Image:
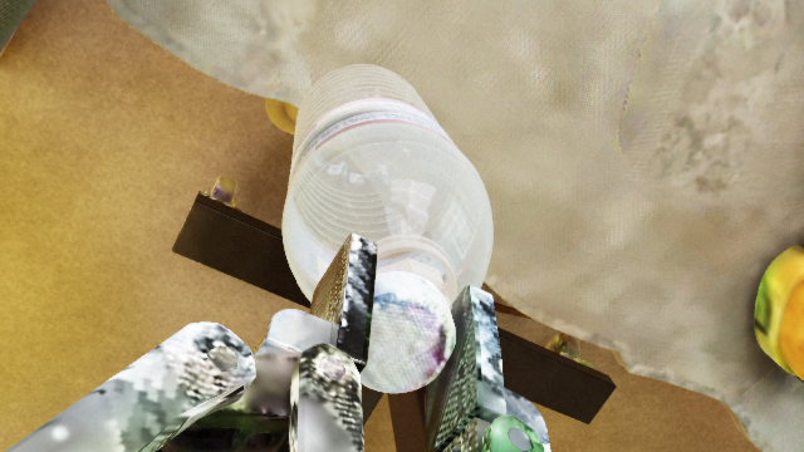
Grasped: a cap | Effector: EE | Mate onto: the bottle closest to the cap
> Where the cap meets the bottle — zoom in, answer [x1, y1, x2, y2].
[280, 222, 510, 452]
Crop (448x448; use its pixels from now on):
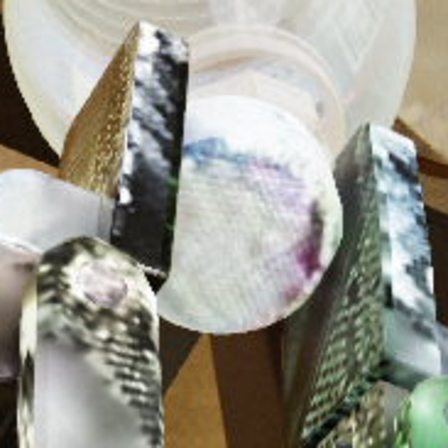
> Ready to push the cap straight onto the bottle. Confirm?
No. Move the cap 4.3 mm to the right. Then guide it straight on.
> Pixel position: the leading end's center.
[221, 196]
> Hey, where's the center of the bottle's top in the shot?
[253, 175]
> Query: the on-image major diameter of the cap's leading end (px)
222
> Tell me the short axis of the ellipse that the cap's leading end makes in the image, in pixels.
194
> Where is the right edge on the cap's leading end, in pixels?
[329, 169]
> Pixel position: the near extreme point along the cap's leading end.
[198, 98]
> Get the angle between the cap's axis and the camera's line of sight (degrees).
29
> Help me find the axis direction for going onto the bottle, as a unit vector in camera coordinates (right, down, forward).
[-0.12, -0.37, 0.92]
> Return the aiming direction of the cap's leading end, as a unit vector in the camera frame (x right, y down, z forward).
[-0.11, -0.34, 0.93]
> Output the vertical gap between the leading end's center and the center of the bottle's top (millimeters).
2.8
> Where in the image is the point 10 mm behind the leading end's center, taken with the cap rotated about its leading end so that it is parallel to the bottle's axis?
[231, 239]
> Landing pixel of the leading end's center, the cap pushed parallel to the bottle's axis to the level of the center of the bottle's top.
[219, 184]
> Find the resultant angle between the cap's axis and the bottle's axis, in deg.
1
